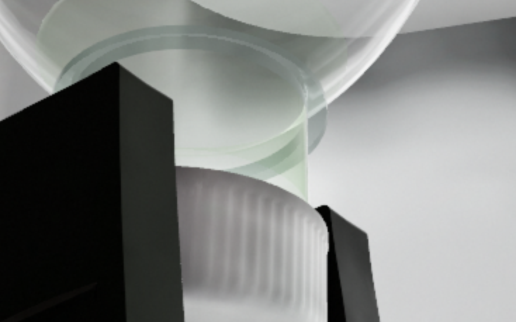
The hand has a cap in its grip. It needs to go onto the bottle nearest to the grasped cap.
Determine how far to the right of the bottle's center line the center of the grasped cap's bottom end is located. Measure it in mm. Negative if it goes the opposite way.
0
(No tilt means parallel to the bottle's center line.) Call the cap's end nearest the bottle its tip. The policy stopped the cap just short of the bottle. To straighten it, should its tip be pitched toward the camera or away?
Its tip should be pitched away from the camera.
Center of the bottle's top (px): (187, 122)
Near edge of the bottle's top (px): (190, 36)
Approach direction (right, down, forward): [0.09, -0.81, 0.58]
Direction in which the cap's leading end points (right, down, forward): [0.10, -0.85, 0.52]
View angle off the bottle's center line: 55.8°
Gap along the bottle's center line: 12 mm
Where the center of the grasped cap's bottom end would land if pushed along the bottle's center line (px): (186, 124)
